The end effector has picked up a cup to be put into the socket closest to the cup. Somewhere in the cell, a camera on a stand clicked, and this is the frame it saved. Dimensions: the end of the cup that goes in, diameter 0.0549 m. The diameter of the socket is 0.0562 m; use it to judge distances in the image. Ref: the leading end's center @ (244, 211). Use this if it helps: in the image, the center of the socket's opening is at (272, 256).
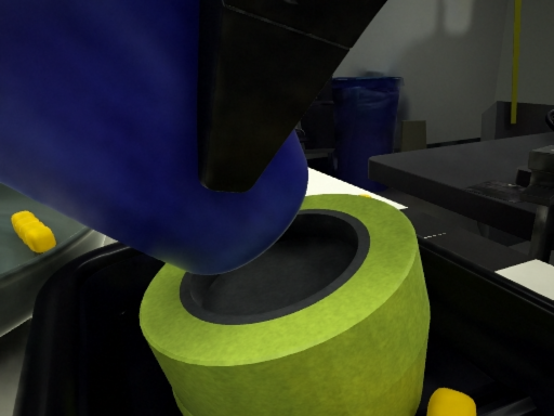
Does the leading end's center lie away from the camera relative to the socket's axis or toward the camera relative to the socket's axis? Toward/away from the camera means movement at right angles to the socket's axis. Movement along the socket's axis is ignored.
away

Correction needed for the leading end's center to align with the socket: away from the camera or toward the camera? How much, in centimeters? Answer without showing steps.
toward, 0.57 cm

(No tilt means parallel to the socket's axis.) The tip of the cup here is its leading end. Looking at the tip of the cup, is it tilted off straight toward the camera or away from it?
Away

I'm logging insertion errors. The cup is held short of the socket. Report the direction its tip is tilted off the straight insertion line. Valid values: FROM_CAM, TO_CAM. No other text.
FROM_CAM

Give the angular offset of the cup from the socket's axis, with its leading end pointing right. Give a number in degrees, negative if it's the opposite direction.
+20

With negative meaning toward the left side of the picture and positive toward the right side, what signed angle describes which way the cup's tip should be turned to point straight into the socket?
-20°

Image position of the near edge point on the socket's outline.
(291, 305)

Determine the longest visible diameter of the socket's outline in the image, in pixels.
176 px

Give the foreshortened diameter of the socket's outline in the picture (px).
87 px

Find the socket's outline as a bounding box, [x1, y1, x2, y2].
[190, 213, 358, 315]

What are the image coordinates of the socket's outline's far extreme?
(259, 223)

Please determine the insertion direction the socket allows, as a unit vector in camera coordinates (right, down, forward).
[0.29, 0.87, 0.39]

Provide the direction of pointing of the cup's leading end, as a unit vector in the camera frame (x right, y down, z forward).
[0.55, 0.62, 0.56]

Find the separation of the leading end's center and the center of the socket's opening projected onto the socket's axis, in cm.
1.59 cm

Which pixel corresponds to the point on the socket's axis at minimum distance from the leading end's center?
(257, 213)

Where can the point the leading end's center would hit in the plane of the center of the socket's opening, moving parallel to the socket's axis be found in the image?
(259, 252)
